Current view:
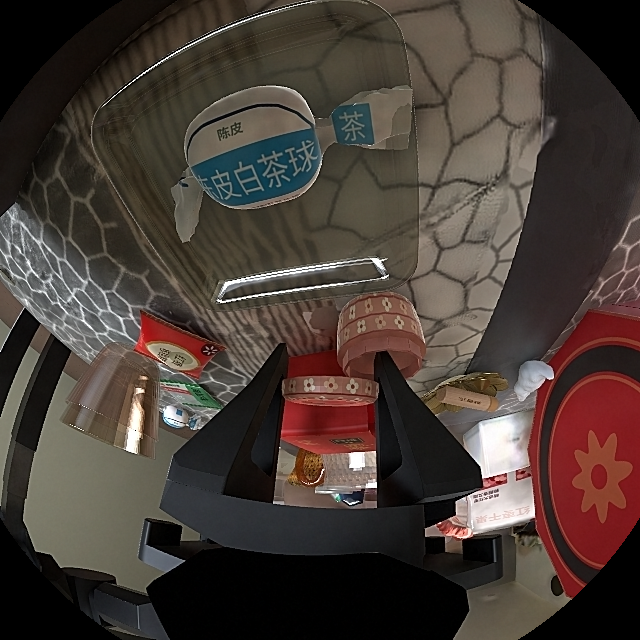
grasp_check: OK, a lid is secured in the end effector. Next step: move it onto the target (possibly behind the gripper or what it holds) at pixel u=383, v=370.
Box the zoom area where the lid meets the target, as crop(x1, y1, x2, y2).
crop(160, 210, 480, 530)
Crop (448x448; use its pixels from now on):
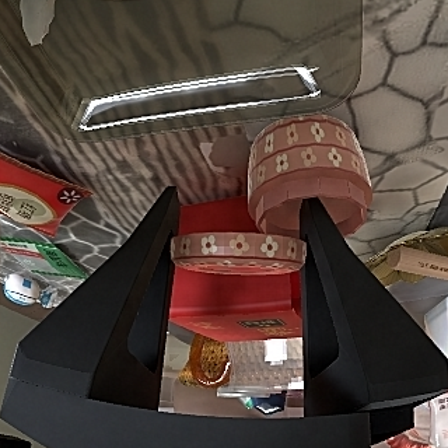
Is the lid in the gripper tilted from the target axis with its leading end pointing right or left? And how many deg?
3° right
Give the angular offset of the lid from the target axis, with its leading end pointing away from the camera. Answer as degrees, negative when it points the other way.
-15
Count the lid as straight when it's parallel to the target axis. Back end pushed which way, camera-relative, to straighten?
Toward the camera.
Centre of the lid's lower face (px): (238, 244)
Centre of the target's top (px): (312, 224)
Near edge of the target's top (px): (316, 194)
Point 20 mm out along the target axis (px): (317, 278)
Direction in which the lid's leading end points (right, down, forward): [0.04, -0.92, 0.39]
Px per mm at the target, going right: 2.8
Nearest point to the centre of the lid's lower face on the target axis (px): (314, 242)
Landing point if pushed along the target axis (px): (238, 225)
